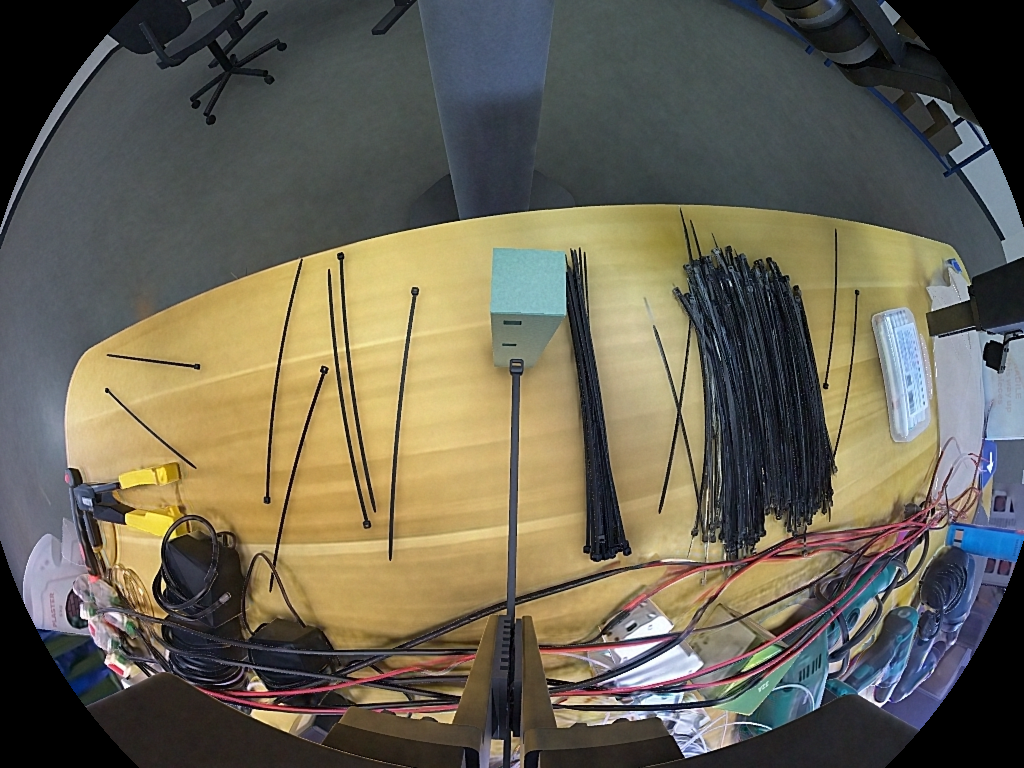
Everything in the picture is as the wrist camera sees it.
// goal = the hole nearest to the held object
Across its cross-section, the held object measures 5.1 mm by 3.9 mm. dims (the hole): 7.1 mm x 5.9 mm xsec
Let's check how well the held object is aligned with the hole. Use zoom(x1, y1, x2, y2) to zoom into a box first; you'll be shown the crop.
zoom(430, 270, 580, 420)
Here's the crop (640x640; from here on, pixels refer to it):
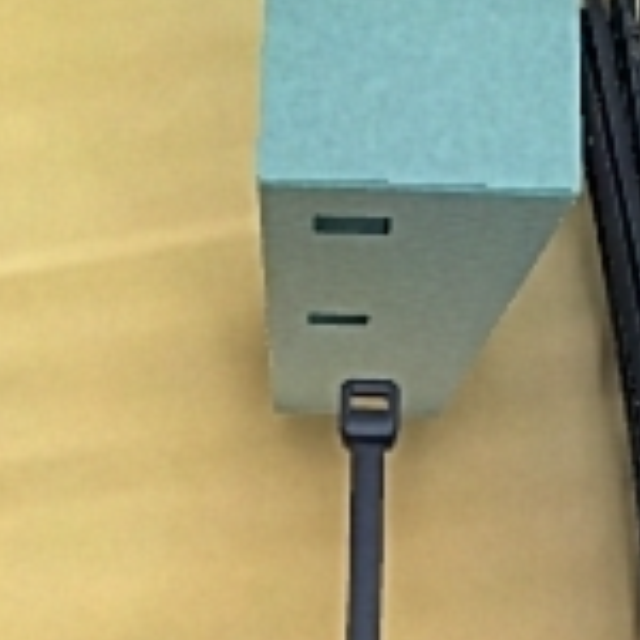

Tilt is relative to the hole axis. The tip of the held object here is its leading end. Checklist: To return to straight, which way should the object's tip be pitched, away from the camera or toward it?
The tip should be pitched 12° toward the camera.

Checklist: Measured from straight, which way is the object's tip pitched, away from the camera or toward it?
The tip is pitched 12° away from the camera.

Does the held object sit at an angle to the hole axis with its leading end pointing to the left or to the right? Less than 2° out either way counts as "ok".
ok

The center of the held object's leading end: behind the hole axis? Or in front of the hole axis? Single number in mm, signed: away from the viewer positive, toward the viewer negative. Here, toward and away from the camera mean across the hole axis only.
-3.6

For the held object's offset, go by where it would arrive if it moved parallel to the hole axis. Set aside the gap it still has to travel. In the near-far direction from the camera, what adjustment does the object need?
Move it farther from the camera.

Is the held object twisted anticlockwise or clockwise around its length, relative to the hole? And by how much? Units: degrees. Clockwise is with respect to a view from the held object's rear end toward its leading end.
Can't tell exactly from this view: probably between 8° clockwise and 26° anticlockwise. A closer look or another angle would help.

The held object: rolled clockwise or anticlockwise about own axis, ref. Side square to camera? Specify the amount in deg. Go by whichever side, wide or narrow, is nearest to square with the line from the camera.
Unclear from this view: probably between 29° clockwise and 5° anticlockwise. I'd look again from closer, or from another side.

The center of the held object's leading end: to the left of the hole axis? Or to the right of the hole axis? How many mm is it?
Right, 1.9 mm

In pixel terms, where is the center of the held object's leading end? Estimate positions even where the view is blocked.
(369, 385)

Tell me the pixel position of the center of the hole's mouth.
(351, 225)

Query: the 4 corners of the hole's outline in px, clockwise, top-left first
(313, 215), (393, 218), (389, 235), (312, 232)

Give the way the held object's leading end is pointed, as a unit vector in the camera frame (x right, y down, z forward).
[0.02, -0.95, 0.32]

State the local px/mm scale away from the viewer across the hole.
2.9

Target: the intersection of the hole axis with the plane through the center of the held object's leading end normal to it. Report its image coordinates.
(347, 392)

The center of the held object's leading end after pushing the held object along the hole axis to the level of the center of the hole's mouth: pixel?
(373, 215)

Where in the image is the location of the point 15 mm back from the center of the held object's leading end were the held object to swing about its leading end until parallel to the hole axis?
(365, 559)
